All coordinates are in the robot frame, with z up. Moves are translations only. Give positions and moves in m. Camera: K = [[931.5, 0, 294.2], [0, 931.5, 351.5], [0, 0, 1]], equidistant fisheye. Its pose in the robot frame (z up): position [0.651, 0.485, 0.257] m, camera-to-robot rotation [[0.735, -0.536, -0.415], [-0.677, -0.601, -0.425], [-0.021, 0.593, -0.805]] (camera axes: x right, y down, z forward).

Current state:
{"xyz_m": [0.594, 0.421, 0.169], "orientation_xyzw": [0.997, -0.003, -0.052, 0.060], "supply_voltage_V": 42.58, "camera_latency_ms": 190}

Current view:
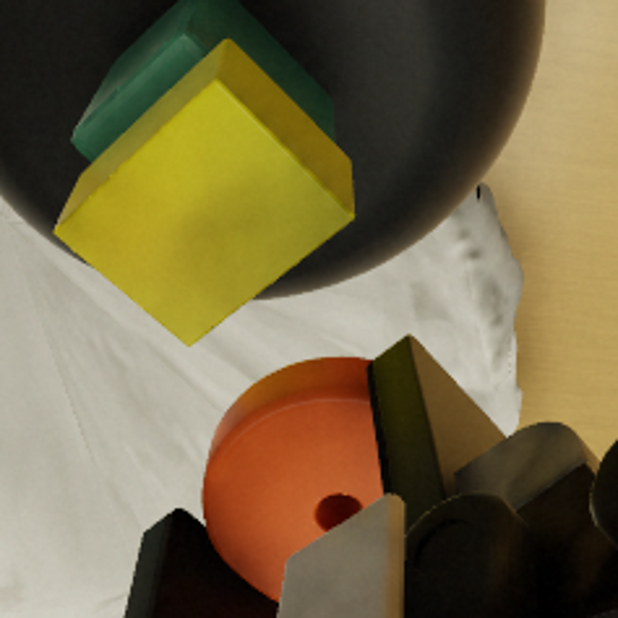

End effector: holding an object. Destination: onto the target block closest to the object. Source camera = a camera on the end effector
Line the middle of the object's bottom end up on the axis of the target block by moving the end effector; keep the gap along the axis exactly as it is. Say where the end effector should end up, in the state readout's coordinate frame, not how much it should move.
[0.595, 0.452, 0.169]

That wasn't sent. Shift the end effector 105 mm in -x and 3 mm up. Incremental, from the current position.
[-0.105, 0.000, 0.003]
